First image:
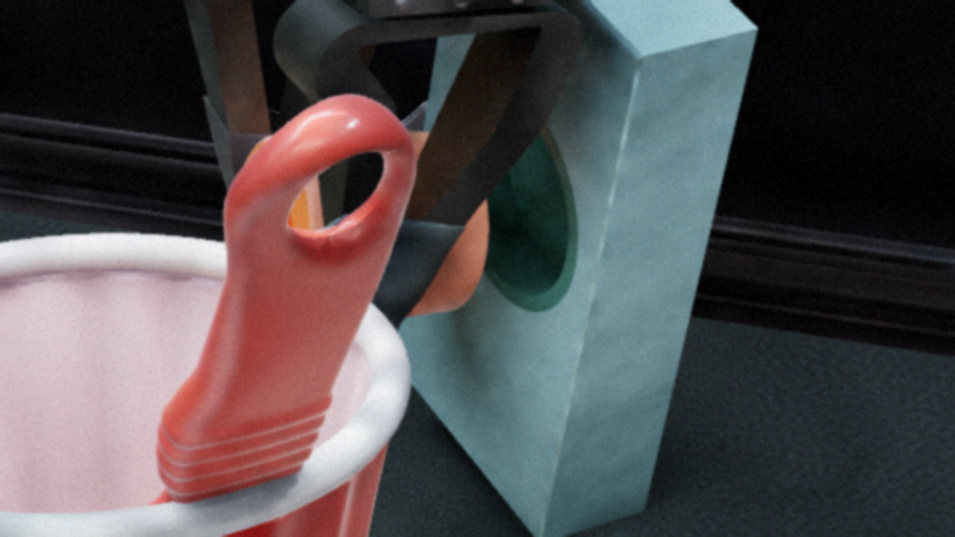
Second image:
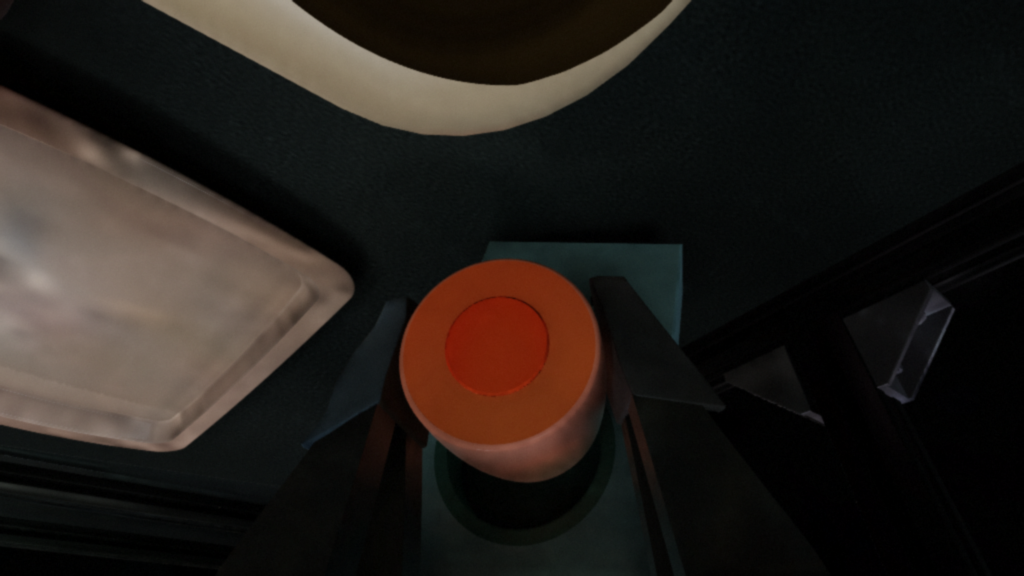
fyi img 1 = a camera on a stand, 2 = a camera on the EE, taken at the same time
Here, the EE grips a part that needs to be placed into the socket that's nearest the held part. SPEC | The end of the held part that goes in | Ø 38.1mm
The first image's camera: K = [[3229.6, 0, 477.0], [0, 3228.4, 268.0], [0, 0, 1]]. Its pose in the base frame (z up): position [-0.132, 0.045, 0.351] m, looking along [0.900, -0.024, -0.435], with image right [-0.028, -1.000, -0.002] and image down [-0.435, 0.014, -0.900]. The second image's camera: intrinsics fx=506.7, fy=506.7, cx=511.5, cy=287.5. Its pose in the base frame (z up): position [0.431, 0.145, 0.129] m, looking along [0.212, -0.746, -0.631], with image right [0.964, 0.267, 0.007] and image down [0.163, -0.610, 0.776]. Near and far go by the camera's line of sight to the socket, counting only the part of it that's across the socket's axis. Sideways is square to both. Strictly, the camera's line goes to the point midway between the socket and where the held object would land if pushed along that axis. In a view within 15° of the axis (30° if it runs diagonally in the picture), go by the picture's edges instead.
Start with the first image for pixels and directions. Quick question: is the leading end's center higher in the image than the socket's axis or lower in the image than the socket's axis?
lower

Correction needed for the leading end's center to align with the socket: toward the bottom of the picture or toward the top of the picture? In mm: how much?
up, 1.6 mm

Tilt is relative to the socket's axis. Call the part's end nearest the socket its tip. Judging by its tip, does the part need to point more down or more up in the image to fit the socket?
up

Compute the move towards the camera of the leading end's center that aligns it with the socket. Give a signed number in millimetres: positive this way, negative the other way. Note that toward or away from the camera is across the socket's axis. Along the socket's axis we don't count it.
6.3
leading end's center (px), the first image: [447, 222]
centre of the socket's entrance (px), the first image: [512, 197]
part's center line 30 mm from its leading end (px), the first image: [315, 226]
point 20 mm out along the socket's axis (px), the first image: [428, 219]
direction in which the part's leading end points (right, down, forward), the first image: [0.88, -0.03, 0.48]
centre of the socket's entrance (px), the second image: [521, 443]
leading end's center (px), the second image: [527, 404]
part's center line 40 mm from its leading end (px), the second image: [496, 343]
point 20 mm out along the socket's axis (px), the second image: [500, 411]
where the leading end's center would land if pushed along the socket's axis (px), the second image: [538, 425]
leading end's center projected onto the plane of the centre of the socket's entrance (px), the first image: [500, 208]

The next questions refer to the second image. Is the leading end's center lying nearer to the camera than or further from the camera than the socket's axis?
further

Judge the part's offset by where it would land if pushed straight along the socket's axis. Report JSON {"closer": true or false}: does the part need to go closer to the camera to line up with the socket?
{"closer": true}

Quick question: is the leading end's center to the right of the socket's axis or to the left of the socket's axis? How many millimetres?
right, 6.3 mm

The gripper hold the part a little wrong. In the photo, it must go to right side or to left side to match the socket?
Left side
